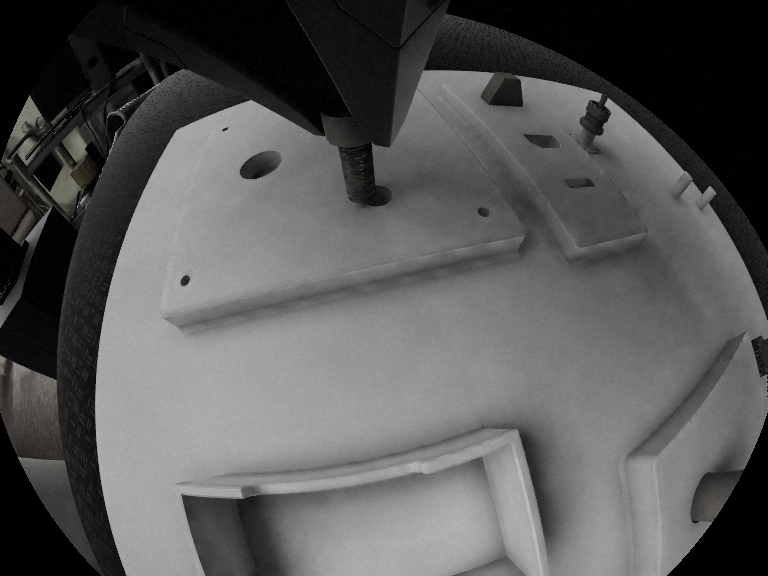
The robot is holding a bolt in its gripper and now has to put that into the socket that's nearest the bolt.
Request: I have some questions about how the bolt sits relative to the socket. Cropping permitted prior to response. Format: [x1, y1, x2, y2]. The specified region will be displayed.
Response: [250, 100, 400, 250]
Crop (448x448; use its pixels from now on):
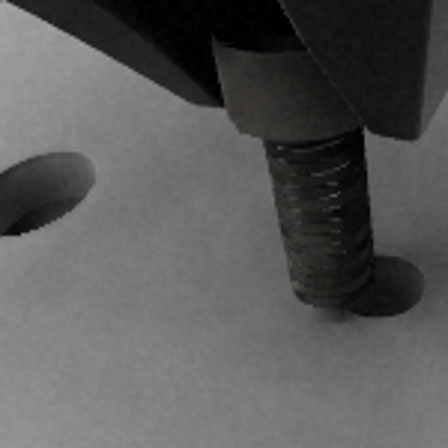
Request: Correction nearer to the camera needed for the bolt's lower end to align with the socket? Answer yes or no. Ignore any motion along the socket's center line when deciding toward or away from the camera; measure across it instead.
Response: No
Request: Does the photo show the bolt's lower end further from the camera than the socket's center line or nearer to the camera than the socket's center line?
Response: Nearer
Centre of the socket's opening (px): [379, 284]
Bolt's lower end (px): [333, 278]
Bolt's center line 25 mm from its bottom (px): [301, 49]
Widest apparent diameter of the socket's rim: 90 px
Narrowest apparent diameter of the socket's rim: 61 px
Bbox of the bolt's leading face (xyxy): [291, 249, 376, 308]
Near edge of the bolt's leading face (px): [335, 308]
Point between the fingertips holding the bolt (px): [310, 90]
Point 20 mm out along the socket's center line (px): [369, 114]
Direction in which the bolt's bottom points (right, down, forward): [0.04, 0.44, 0.89]
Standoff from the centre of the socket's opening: 2.6 mm
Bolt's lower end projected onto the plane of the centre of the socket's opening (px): [335, 297]
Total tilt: 1°
